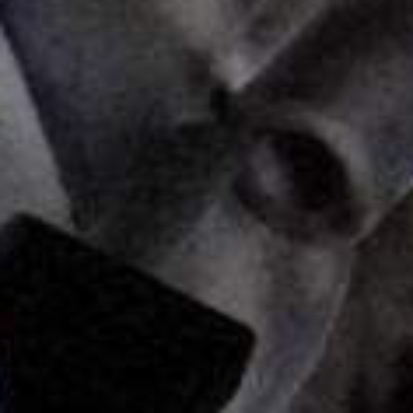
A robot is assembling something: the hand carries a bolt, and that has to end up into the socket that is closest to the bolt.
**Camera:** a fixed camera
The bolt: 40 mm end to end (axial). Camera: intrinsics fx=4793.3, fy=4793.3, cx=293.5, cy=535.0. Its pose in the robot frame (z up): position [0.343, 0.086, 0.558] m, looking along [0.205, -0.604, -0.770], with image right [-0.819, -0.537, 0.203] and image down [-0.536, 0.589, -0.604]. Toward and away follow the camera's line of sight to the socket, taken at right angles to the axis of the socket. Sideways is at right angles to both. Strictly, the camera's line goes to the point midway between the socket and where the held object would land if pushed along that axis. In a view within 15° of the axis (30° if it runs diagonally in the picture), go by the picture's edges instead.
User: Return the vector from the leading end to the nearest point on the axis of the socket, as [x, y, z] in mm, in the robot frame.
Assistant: [-6.1, 0.0, -0.3]
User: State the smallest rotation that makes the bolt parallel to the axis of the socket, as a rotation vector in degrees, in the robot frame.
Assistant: [-14, 0, -9]
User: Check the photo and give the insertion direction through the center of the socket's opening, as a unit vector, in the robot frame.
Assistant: [0.00, -1.00, 0.00]
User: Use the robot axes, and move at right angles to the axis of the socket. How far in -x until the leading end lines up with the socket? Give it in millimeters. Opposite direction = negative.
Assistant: 6
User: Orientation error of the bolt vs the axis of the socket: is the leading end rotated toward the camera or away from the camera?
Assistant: away
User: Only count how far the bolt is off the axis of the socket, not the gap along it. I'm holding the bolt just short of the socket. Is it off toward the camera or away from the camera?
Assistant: It's off away from the camera.
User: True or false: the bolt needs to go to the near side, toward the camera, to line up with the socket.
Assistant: True
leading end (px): [205, 151]
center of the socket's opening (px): [291, 173]
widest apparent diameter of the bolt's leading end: 77 px
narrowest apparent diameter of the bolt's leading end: 63 px
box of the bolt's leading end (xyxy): [169, 116, 241, 185]
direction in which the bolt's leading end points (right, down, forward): [0.34, -0.50, 0.80]
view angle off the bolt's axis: 34 deg
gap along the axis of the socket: 3 mm
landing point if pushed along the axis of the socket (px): [227, 129]
